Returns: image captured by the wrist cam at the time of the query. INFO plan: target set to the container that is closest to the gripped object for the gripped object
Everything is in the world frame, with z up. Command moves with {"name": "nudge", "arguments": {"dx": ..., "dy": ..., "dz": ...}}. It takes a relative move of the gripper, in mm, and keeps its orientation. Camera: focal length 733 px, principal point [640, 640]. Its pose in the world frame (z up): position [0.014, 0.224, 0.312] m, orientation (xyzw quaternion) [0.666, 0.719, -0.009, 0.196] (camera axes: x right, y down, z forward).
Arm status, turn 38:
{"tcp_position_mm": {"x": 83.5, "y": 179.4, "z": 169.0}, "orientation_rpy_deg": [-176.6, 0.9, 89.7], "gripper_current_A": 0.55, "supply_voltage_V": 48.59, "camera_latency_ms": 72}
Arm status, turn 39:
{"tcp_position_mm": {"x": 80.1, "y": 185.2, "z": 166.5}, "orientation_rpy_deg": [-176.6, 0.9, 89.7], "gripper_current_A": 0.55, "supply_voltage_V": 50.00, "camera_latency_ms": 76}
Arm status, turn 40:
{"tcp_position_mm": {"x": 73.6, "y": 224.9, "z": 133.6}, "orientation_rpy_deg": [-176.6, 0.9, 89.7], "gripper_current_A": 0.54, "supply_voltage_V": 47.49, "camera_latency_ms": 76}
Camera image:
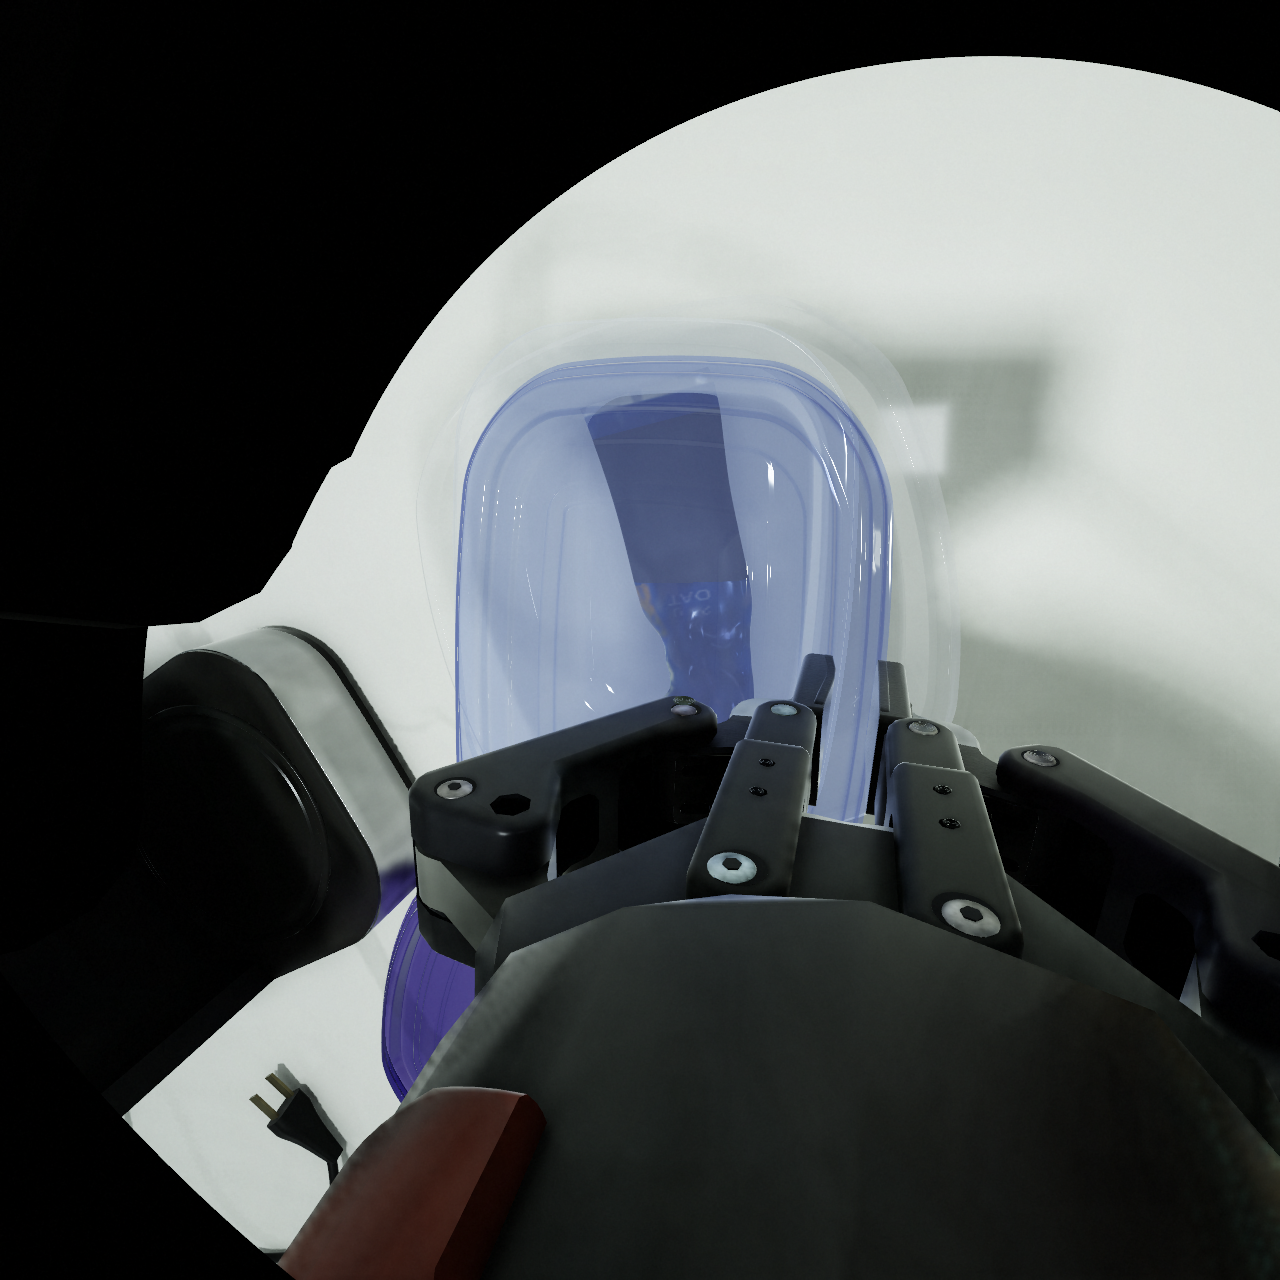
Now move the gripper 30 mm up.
{"name": "nudge", "arguments": {"dx": 0.0, "dy": 0.0, "dz": 30.0}}

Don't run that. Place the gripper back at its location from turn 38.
{"name": "nudge", "arguments": {"dx": 9.9, "dy": -45.5, "dz": 35.4}}
